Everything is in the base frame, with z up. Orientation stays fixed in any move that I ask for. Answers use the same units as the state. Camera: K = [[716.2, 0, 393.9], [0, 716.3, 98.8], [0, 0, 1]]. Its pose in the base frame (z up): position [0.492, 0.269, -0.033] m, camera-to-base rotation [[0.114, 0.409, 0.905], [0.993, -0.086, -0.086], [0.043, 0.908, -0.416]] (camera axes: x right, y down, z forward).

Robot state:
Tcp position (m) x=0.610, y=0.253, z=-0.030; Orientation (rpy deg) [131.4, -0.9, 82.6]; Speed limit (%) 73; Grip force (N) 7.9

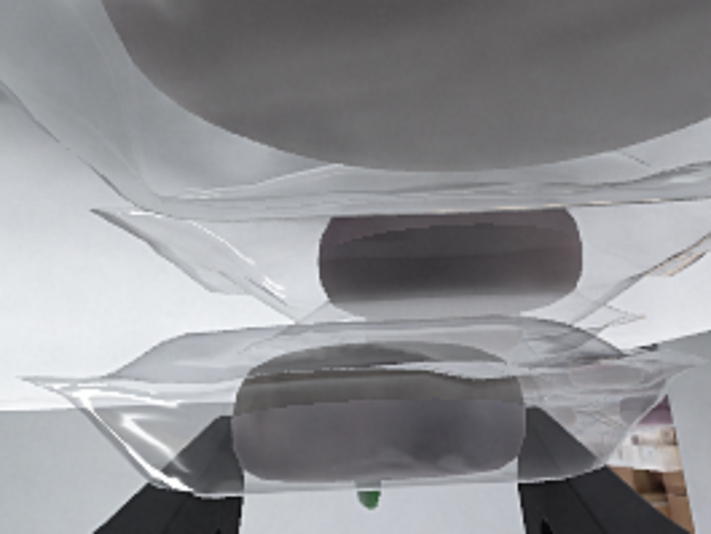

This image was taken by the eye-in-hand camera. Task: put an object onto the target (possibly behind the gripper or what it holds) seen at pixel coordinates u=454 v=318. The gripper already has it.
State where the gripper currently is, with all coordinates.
x=0.610, y=0.253, z=-0.030
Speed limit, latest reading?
73%
